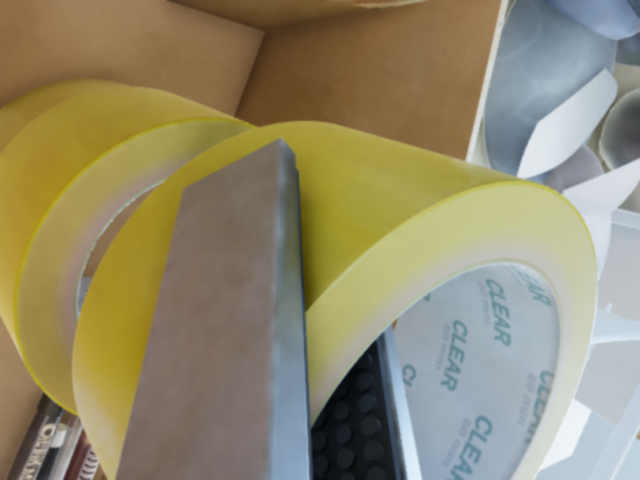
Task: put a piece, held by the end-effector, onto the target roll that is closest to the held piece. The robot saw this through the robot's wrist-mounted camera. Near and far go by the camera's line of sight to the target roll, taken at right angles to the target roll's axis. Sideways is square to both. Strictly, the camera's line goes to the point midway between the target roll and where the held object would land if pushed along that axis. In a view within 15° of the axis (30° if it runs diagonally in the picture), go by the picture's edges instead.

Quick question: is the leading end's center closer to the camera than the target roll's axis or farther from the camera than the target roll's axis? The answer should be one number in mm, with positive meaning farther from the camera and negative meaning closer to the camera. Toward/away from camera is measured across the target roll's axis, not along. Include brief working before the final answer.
Leading end at (284, 322), target roll at (199, 283)
Gap along the axis ≈ 48.9 mm
Pushed straight on, it lands at (204, 258)
Its miss has a component of 13.6 px closer to the camera
Scale that way ≈ 2.22 px/mm
Offset = 13.6 / 2.22 = 6.1 mm
So: -6.1
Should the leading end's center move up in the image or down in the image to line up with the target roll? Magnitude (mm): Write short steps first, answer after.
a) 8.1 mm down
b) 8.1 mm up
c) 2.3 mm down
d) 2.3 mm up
Leading end at (284, 322), target roll at (199, 283)
Gap along the axis ≈ 48.9 mm
Pushed straight on, it lands at (204, 258)
Its miss has a component of 23.0 px up in the image
Scale that way ≈ 2.85 px/mm
Offset = 23.0 / 2.85 = 8.1 mm
So: a
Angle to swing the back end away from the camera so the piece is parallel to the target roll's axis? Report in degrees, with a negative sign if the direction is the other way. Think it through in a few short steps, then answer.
Leading end at (284, 322)
50 mm back along its center line: (406, 420)
If it were straight, that would be at (412, 423)
The difference has a component of 6.0 px closer to the camera
At about 2.03 px/mm, that's 6.0 / 2.03 = 3.0 mm
Its back end leans asin(3.0 / 50) = 3° that way, so its leading end points farther from the camera
So: 3
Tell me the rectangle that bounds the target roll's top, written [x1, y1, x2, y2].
[13, 117, 326, 427]
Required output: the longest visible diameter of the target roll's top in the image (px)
347
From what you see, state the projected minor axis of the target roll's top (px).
270
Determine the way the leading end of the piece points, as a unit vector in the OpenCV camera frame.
[-0.60, -0.33, 0.73]
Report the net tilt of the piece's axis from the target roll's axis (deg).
3
